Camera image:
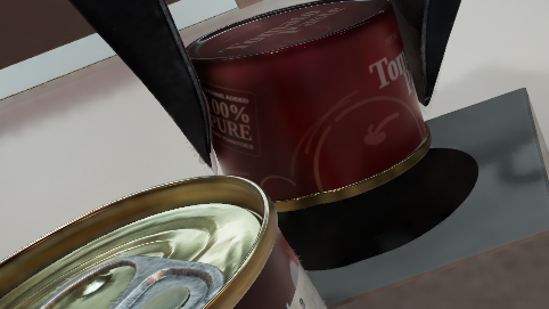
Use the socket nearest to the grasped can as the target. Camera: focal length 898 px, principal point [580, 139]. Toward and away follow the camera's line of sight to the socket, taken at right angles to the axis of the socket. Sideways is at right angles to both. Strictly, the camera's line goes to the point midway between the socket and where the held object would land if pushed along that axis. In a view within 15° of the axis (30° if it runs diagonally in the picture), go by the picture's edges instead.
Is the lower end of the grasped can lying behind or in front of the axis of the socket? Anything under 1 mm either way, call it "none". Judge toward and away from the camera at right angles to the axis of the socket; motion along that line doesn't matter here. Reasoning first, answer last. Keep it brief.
Lower end at [331, 164], socket at [376, 203]
Gap along the axis ≈ 9.2 mm
Pushed straight in, it lands at [345, 193]
Its miss has a component of 22.4 px away from the viewer
Scale that way ≈ 1.51 px/mm
Offset = 22.4 / 1.51 = 14.8 mm
Answer: behind
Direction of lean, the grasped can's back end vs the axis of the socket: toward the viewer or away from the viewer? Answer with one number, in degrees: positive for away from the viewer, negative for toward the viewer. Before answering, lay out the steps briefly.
If it were straight, the grasped can would be seen about 69° from end-on
It's seen about 70° from end-on
Its back end leans 70 - 69 = 1° away from the viewer, so its lower end points toward the viewer
Answer: 1
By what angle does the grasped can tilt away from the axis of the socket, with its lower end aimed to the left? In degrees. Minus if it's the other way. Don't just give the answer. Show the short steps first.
Lower end at [331, 164]
30 mm back along its center line: [298, 57]
If it were straight, that would be at [283, 63]
The difference has a component of 16.1 px to the right
At about 4.1 px/mm, that's 16.1 / 4.1 = 3.9 mm
Its back end leans asin(3.9 / 30) = 7° that way, so its lower end points to the left
Answer: 7
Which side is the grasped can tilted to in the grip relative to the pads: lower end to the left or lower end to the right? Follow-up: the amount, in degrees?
right, 3°
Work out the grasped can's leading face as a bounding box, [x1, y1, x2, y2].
[227, 123, 431, 213]
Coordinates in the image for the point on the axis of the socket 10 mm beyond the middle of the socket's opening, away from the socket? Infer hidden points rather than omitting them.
[361, 171]
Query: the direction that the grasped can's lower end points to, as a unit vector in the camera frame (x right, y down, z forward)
[0.18, 0.91, 0.37]
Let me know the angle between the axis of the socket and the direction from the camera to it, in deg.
66°
